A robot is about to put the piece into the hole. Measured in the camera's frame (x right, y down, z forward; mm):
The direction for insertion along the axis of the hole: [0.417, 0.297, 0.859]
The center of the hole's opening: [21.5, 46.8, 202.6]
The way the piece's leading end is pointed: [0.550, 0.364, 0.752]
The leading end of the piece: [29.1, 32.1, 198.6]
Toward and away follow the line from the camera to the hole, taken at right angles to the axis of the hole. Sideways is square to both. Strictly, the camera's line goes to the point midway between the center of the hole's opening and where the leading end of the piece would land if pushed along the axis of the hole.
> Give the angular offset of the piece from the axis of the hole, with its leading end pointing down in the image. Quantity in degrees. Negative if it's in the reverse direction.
+1

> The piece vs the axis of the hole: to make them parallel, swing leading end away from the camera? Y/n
Yes

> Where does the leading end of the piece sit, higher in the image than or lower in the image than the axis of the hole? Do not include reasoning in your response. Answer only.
Higher

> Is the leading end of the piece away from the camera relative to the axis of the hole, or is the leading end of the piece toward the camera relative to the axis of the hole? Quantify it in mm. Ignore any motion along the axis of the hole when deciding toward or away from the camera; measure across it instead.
4.3 mm toward
